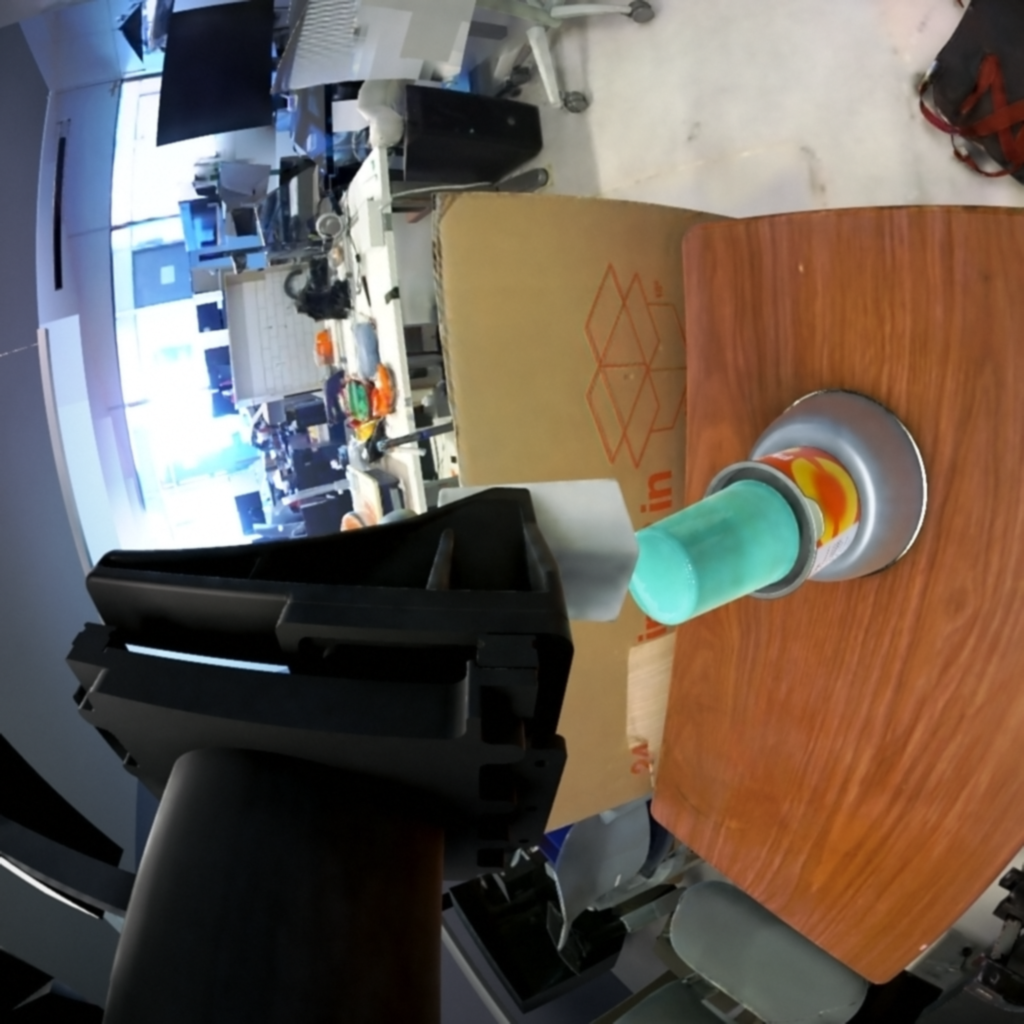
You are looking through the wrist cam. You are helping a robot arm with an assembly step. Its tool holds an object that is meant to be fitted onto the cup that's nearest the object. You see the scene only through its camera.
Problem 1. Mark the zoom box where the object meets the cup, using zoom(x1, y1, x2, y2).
zoom(490, 340, 860, 710)
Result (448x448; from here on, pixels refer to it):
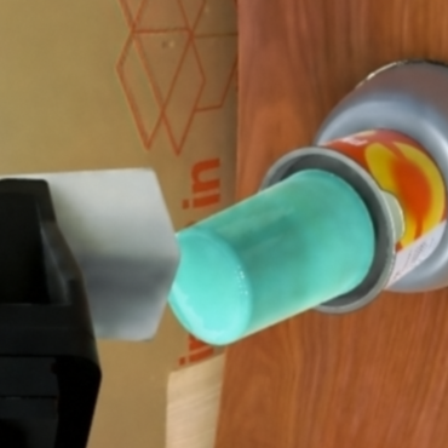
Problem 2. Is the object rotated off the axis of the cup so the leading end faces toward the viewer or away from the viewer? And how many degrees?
Toward, 19.8°
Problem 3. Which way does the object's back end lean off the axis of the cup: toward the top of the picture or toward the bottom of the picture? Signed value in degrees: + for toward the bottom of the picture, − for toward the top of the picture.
-19.8
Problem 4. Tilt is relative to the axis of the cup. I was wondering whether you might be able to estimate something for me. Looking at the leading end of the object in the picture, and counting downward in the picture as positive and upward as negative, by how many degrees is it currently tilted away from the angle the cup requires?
+19.8°
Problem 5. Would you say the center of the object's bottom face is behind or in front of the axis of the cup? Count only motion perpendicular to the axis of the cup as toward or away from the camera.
In front
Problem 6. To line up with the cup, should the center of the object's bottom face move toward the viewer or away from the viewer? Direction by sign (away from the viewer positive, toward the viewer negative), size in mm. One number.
11.2
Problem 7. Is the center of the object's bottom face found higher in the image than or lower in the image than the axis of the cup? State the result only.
Higher
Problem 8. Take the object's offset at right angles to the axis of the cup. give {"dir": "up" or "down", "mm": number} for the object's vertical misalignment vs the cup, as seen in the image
{"dir": "up", "mm": 14.3}
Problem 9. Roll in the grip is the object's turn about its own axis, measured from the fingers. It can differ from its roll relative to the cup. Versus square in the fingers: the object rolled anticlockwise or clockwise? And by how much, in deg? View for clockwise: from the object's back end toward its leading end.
Clockwise, 8.6°
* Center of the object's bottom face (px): (154, 254)
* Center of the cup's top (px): (201, 288)
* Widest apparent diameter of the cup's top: 121 px
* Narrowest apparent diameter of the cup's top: 80 px
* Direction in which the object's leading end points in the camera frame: [1.00, 0.01, 0.08]
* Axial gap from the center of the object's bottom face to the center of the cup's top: 21.5 mm
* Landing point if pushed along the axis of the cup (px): (207, 234)
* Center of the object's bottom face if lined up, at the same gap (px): (150, 310)
